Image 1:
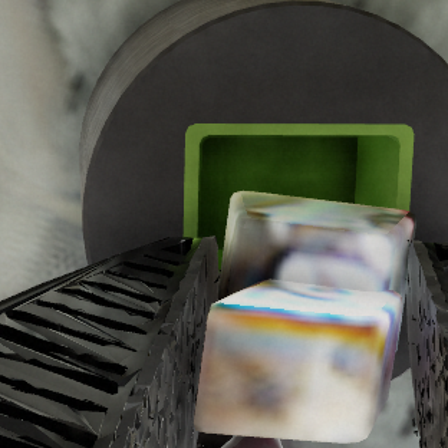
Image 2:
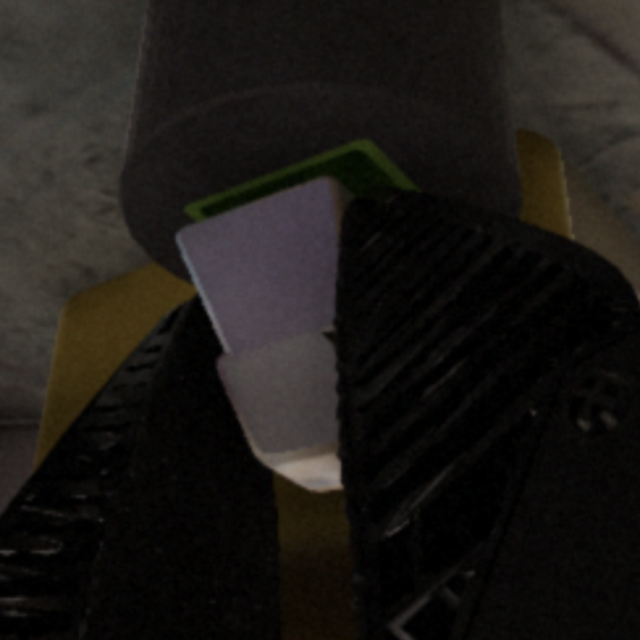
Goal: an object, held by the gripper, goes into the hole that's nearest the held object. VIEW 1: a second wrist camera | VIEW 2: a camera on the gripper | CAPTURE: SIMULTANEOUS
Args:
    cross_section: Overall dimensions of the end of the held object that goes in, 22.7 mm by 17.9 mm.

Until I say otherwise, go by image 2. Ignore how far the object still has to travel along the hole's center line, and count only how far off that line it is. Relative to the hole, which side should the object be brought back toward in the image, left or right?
Right

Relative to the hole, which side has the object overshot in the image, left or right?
Left

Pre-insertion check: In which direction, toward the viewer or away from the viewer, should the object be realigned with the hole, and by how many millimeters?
Away from the viewer, 4.1 mm

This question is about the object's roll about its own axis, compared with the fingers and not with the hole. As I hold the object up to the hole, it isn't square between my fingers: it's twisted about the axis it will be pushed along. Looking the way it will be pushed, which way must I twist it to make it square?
Counterclockwise

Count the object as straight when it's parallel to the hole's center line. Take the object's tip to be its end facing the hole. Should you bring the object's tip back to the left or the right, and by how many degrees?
The right, 7°

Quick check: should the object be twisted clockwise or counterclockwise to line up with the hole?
counterclockwise

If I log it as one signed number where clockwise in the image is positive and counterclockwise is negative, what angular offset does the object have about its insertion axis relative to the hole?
6°
